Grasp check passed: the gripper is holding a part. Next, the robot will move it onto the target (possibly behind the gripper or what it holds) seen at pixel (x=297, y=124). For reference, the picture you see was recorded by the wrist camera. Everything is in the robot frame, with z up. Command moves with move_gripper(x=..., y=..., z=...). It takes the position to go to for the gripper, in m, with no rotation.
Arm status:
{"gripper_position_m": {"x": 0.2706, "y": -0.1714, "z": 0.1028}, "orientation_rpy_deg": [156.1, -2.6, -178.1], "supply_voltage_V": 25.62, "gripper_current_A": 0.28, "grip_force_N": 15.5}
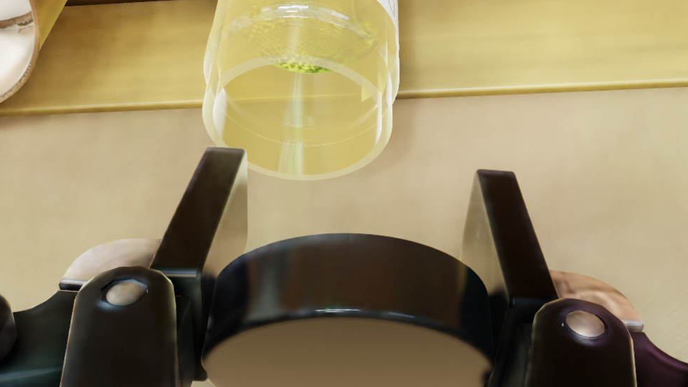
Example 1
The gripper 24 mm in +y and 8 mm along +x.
move_gripper(x=0.2786, y=-0.1474, z=0.1028)
